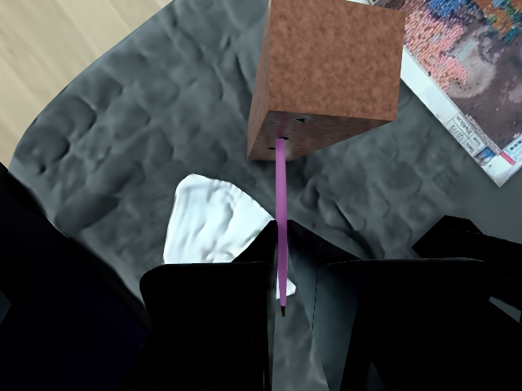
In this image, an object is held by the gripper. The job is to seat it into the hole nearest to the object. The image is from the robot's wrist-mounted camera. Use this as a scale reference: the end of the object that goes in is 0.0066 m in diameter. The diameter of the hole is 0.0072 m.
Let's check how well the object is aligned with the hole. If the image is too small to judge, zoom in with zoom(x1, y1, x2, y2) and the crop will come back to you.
zoom(220, 100, 320, 200)
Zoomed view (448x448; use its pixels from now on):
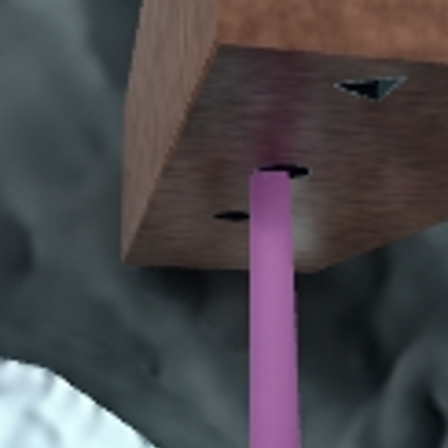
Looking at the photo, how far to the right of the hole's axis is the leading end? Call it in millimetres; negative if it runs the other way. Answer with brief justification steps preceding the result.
Leading end at (269,174), hole at (282,172)
Gap along the axis ≈ 0.8 mm
Pushed straight in, it lands at (269,167)
Its miss has a component of 12.7 px left
Scale that way ≈ 7.49 px/mm
Offset = 12.7 / 7.49 = 1.7 mm
So: -1.7
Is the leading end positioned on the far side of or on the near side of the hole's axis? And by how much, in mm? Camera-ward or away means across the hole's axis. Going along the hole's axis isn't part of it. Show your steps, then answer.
Leading end at (269,174), hole at (282,172)
Gap along the axis ≈ 0.8 mm
Pushed straight in, it lands at (269,167)
Its miss has a component of 4.3 px to the near side
Scale that way ≈ 1.97 px/mm
Offset = 4.3 / 1.97 = 2.2 mm
So: 2.2 mm to the near side
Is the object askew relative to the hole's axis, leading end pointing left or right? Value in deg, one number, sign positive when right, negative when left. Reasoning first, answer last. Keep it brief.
Leading end at (269,174)
30 mm back along its center line: (273,396)
If it were straight, that would be at (262,397)
The difference has a component of 11.4 px right
At about 7.28 px/mm, that's 11.4 / 7.28 = 1.6 mm
Its back end leans asin(1.6 / 30) = 3° that way, so its leading end points left
So: -3
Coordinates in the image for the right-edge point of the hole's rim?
(309,171)
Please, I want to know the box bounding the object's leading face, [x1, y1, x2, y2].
[249, 170, 290, 178]
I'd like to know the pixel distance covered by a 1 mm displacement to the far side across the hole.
1.9
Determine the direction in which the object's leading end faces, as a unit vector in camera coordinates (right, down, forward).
[-0.04, -0.99, -0.15]
